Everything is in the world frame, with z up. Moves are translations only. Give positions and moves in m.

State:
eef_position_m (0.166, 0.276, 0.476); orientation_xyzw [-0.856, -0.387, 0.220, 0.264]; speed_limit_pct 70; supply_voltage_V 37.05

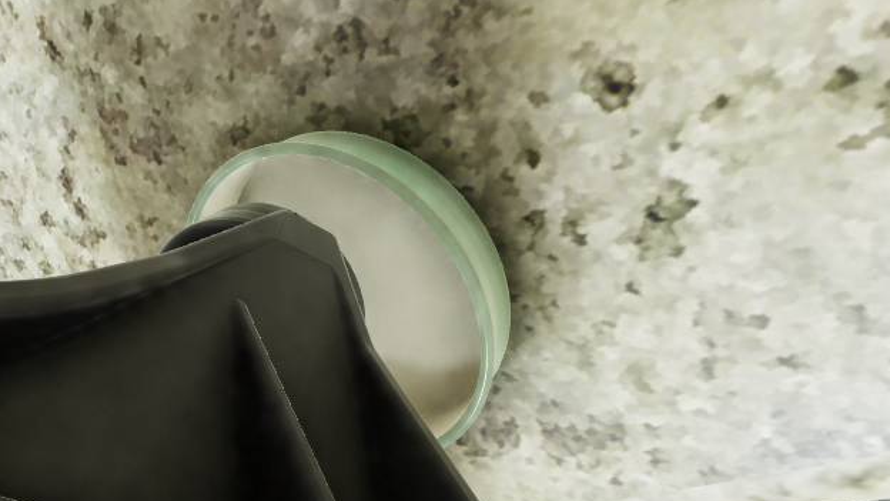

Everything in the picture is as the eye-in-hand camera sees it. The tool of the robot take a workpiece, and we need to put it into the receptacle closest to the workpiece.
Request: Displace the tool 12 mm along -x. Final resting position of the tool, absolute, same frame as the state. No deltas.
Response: (0.154, 0.276, 0.476)
